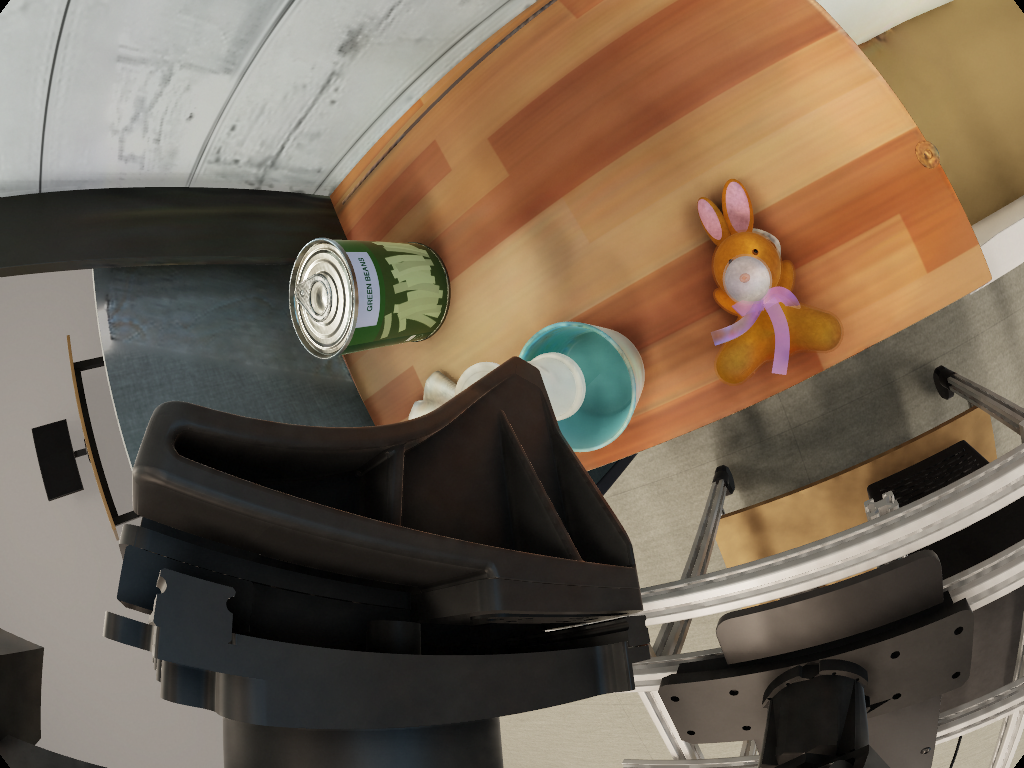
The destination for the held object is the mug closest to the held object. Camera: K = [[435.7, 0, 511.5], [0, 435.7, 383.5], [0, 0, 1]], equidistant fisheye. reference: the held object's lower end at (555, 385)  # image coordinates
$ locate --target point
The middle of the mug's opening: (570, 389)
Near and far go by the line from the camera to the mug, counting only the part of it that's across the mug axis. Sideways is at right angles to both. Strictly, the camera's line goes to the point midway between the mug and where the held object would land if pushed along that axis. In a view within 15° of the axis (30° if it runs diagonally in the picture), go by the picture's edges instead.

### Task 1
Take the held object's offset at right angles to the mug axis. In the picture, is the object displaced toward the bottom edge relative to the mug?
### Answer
No

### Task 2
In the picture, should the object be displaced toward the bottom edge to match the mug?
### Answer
Yes

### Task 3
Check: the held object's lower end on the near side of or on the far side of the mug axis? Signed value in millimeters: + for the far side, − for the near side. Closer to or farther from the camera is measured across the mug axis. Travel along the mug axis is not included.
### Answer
4.5

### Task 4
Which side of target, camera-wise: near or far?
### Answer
Far.

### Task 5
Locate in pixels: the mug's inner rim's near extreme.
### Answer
(624, 362)

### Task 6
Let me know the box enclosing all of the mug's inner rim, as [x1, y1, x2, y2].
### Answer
[516, 325, 631, 448]

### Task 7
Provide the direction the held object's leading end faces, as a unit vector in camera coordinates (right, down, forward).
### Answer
[0.54, -0.13, 0.83]

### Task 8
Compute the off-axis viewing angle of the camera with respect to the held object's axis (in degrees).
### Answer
28

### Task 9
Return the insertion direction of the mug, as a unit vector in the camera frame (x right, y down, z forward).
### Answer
[0.52, -0.20, 0.83]

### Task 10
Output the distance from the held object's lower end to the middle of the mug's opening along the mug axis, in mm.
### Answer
3.2

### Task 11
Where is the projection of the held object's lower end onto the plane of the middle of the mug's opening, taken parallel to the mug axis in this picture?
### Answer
(558, 384)
